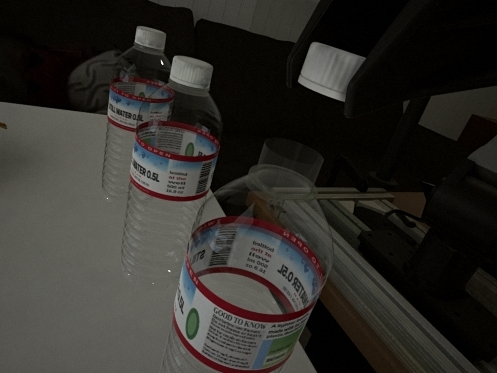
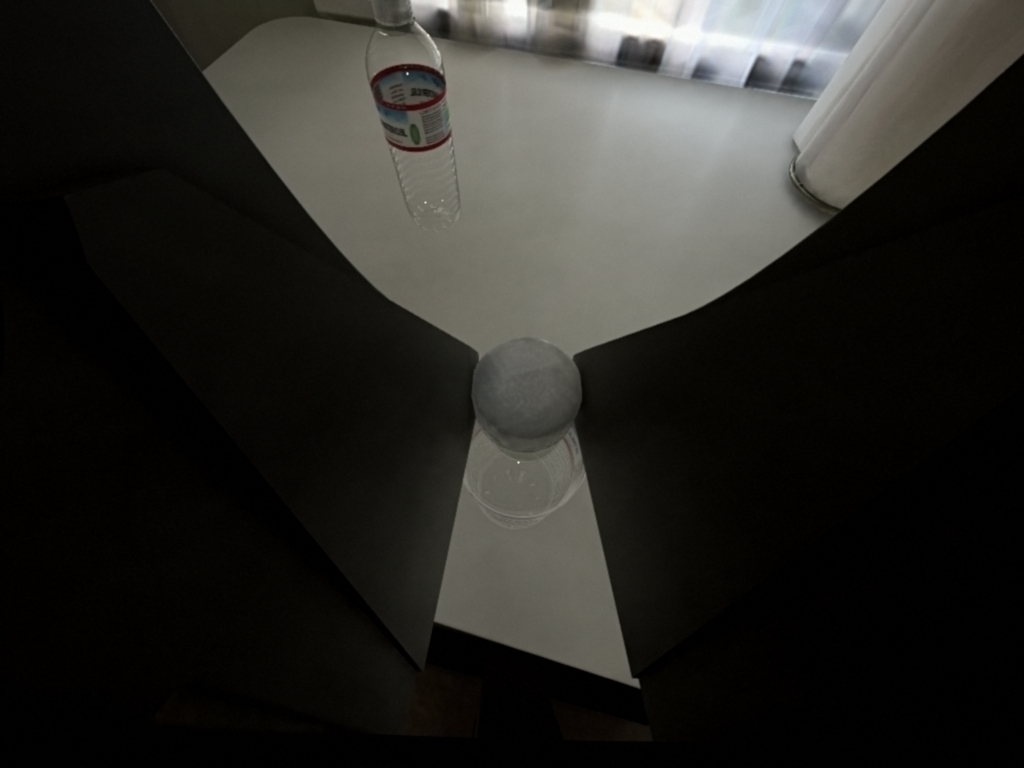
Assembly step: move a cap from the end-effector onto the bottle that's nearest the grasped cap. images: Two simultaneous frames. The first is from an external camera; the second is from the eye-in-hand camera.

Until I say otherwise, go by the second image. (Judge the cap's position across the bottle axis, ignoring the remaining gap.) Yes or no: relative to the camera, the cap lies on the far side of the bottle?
No
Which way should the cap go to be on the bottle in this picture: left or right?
right
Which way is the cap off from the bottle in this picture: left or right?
left
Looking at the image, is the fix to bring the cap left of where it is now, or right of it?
The fix is to bring it right.
